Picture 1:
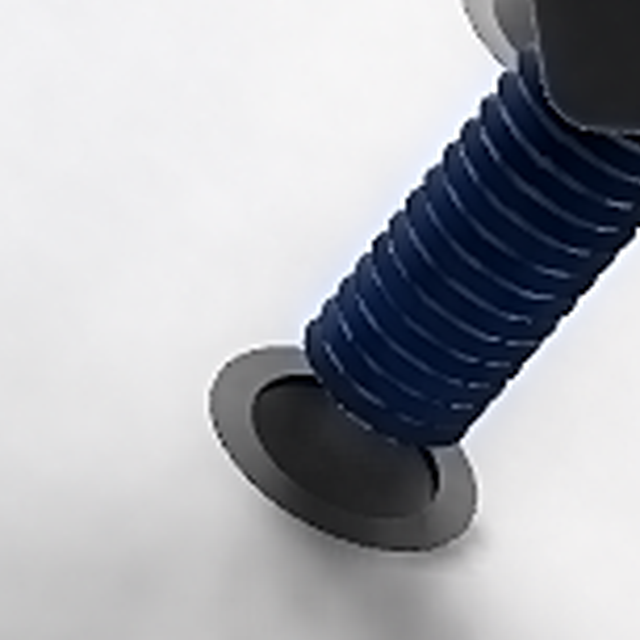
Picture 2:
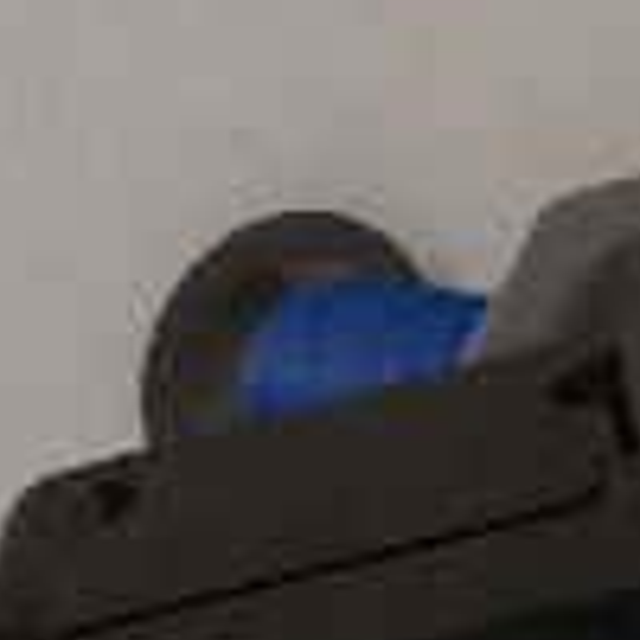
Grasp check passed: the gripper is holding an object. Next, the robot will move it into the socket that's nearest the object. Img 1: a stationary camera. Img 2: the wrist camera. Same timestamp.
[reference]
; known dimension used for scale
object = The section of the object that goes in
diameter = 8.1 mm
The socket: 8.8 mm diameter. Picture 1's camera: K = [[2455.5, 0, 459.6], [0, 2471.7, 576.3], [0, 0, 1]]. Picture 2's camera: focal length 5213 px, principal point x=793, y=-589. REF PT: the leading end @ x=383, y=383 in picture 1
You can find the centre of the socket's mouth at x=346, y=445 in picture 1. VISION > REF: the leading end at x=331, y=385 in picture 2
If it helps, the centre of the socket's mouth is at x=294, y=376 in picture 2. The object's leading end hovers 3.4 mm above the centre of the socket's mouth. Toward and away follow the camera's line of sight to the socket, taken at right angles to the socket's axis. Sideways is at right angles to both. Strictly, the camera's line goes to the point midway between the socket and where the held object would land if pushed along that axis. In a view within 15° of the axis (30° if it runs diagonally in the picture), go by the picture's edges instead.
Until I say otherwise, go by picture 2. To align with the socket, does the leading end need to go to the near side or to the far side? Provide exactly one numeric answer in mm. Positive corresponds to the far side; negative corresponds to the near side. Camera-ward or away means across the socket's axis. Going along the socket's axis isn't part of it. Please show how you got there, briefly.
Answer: Picture 2: leading end at x=331, y=385, socket at x=294, y=376
Picture 1: leading end at x=383, y=383, socket at x=346, y=445
Let g be the gap along the axis, d the offset away from picture 2's camera, and s the offset downward in picture 2
s ≈ -0.3 mm
In picture 2 it looks 1.4 mm out along the axis: 0.49 g + 0.87 d = 1.4
In picture 1 it looks 3.0 mm out along the axis: 0.82 g - 0.49 d - 0.28 s = 3.0
Solving: g = 3.4 mm, d = -0.3 mm
Answer: 0.3
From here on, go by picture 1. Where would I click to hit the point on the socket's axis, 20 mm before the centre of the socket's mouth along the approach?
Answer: x=558, y=67
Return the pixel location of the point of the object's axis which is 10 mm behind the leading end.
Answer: x=519, y=217
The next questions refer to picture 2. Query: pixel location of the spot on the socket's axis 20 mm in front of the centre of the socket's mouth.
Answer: x=552, y=496
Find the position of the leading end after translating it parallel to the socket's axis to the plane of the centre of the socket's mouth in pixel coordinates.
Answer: x=290, y=366
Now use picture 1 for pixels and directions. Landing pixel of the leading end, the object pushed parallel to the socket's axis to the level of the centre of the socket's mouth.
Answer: x=350, y=441
